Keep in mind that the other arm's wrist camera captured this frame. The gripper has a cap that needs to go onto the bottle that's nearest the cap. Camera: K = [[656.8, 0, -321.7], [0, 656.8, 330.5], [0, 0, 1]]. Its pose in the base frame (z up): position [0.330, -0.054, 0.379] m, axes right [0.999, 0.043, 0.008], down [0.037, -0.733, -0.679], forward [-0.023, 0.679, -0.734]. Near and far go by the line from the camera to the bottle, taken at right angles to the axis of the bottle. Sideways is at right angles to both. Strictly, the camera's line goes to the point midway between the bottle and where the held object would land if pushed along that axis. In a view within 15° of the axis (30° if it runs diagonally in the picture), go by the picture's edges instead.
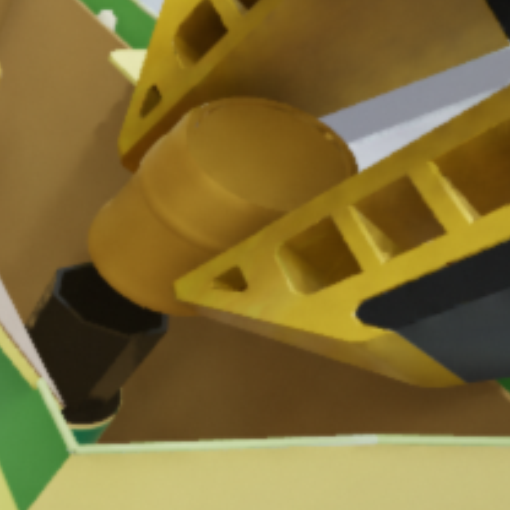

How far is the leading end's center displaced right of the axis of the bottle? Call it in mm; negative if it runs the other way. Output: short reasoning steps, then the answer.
Leading end at (162, 254), bottle at (111, 298)
Gap along the axis ≈ 14.7 mm
Pushed straight on, it lands at (130, 298)
Its miss has a component of 16.9 px right
Scale that way ≈ 4.53 px/mm
Offset = 16.9 / 4.53 = 3.7 mm
Final answer: +3.7

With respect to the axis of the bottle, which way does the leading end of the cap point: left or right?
left

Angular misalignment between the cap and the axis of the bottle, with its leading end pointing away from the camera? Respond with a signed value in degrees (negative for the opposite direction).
+12

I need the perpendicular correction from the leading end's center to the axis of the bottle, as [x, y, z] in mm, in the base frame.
[-4.9, 0.0, 0.0]

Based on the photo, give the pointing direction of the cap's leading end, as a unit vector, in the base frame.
[0.04, 0.25, -0.97]

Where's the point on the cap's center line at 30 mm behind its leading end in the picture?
(255, 165)

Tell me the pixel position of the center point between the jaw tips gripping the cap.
(156, 230)

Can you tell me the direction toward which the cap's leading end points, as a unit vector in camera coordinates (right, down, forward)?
[0.04, 0.48, 0.88]

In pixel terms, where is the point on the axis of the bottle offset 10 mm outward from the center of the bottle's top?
(131, 268)

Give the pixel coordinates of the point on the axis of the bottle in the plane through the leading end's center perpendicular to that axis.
(141, 253)

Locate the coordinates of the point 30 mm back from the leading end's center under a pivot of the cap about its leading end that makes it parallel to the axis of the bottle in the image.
(244, 141)

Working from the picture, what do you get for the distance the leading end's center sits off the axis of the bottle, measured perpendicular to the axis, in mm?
4.9 mm
